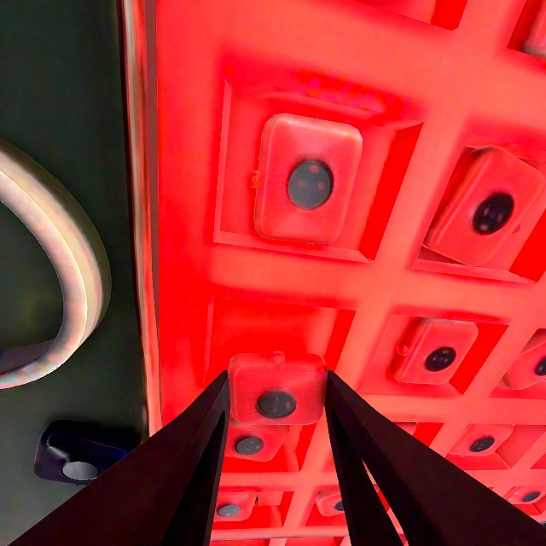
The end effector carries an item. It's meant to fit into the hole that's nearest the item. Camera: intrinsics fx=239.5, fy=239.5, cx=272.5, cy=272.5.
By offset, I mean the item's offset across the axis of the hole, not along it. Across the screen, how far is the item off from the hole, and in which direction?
2 mm to the left

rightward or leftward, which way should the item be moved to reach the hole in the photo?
rightward

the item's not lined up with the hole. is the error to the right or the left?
to the left

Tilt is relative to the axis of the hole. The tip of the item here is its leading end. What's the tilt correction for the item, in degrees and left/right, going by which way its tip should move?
5° left

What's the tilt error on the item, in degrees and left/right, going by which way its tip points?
5° right

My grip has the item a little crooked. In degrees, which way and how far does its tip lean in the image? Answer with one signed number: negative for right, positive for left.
-5°

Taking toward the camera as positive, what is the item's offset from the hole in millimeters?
-14 mm

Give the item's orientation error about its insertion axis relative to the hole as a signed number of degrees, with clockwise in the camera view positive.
-9°

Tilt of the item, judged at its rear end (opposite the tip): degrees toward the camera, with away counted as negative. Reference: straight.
3°

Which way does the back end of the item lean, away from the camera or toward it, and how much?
Toward the camera, 3 degrees.
